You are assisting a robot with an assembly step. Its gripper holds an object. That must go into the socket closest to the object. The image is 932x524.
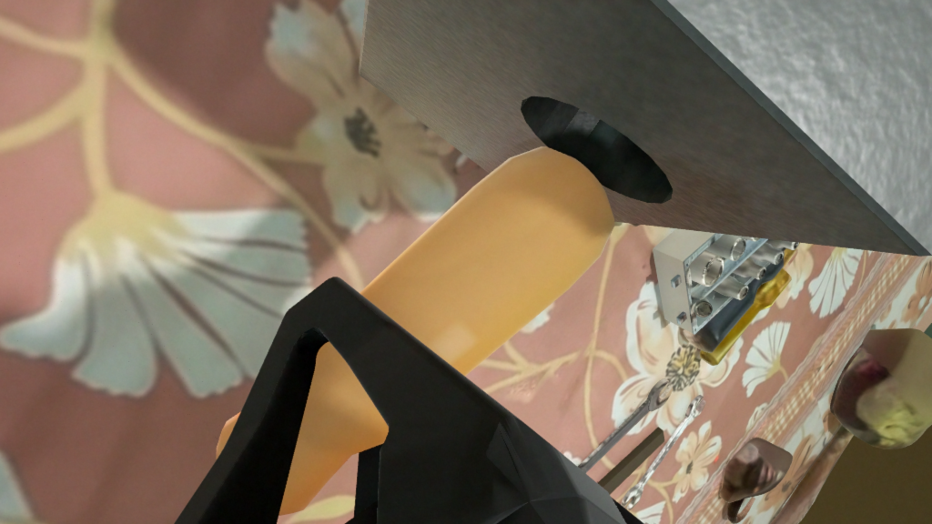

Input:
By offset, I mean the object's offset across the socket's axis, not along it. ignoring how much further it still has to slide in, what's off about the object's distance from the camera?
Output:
it's too far
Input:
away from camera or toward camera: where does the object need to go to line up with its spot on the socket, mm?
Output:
toward camera, 8.5 mm
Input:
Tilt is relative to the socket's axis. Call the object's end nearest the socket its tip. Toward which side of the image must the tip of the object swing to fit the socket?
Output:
Left
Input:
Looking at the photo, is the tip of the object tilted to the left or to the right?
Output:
To the right.
